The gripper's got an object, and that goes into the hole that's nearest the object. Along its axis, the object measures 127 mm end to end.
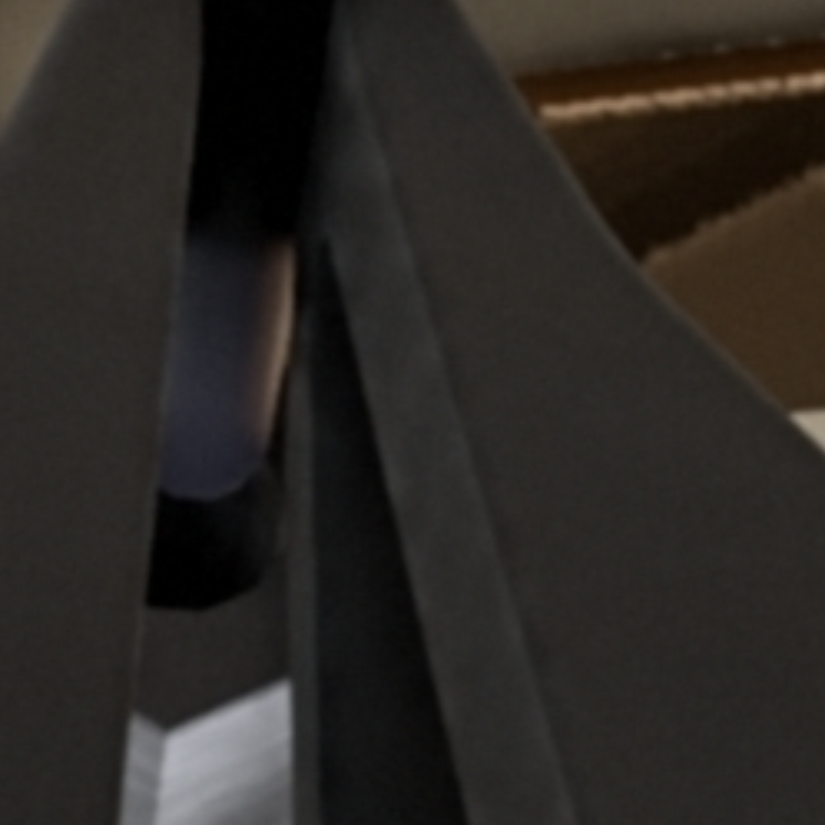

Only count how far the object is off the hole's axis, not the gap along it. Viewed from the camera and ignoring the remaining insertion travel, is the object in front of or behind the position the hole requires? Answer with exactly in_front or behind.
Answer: behind

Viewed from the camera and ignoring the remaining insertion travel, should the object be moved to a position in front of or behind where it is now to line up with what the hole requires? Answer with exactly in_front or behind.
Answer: in_front

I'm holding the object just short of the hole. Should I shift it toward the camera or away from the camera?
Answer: I should shift it toward the camera.

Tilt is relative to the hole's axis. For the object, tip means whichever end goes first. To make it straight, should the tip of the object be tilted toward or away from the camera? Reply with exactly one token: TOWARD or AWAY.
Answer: AWAY

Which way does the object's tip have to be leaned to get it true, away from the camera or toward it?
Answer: Away

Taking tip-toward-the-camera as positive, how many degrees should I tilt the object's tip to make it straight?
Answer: -8.0 degrees
